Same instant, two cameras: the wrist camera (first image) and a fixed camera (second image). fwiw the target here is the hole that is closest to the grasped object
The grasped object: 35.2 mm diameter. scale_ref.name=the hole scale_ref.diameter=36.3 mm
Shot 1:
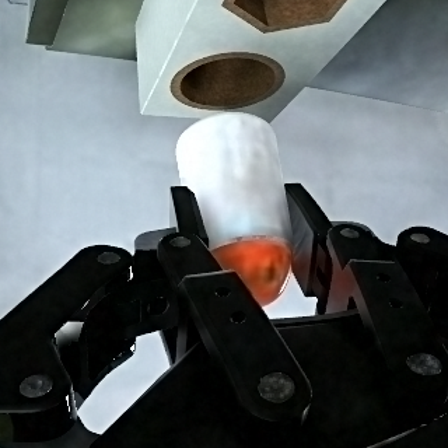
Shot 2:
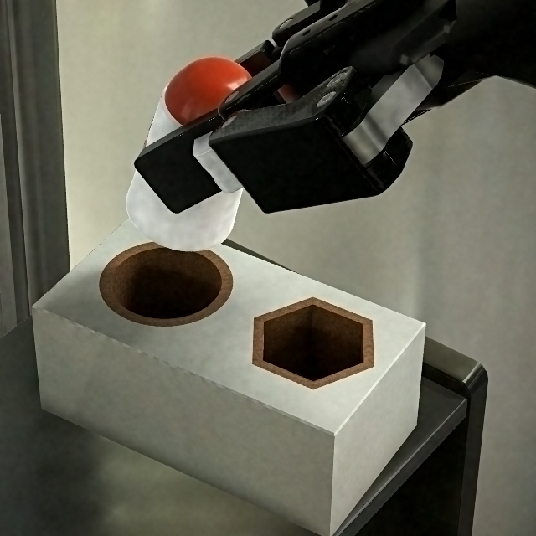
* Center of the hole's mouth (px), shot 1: [227, 83]
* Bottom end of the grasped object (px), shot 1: [225, 142]
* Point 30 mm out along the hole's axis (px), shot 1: [237, 158]
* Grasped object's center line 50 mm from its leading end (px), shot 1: [246, 274]
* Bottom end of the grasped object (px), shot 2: [178, 215]
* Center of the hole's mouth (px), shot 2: [166, 282]
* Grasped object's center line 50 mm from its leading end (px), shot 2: [215, 96]
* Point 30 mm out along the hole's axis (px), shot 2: [163, 209]
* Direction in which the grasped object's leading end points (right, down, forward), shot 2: [-0.26, 0.69, 0.67]
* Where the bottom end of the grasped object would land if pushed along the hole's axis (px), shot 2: [180, 276]
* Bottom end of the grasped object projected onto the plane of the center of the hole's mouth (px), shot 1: [217, 79]
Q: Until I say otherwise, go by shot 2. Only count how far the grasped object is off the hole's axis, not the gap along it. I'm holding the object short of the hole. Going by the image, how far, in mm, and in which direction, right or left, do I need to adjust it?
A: 4.6 mm, left
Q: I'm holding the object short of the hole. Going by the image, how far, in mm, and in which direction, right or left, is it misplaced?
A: 4.6 mm, right
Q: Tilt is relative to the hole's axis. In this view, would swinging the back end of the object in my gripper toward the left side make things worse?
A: No
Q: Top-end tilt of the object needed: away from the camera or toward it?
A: The top end needs tilting 6° away from the camera.
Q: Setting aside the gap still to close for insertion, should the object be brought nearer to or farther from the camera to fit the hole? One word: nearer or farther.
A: nearer
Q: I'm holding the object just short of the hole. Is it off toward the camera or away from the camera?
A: It's off away from the camera.
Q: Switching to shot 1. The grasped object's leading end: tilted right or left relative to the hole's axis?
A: Left
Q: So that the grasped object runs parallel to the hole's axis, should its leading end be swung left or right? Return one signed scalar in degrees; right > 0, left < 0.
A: +3
